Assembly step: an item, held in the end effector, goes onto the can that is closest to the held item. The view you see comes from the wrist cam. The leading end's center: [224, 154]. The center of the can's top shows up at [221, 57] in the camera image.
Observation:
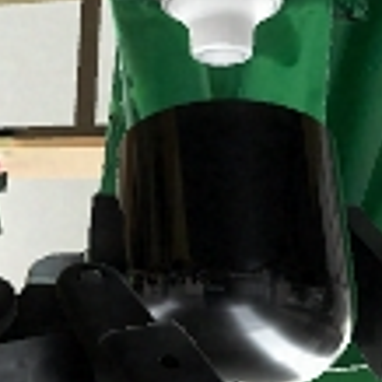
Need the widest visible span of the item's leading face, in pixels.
218 px

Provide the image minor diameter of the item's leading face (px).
99 px

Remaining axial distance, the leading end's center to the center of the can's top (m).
0.026 m

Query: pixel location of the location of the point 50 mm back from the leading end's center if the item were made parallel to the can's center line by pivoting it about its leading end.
[227, 371]

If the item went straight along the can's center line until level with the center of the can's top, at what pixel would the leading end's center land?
[223, 57]

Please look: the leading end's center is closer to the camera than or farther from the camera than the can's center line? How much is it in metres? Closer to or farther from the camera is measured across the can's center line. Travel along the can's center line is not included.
Hard to tell from this view: probably between 0.011 m closer and 0.002 m farther. I'd look again from closer, or from another side.

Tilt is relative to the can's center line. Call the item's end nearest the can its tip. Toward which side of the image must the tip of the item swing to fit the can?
Right

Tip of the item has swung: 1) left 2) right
1

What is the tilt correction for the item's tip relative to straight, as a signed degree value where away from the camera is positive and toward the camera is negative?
-17°

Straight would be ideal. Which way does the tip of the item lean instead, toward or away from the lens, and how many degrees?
Away from the lens, 17°

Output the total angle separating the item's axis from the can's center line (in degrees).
17 deg
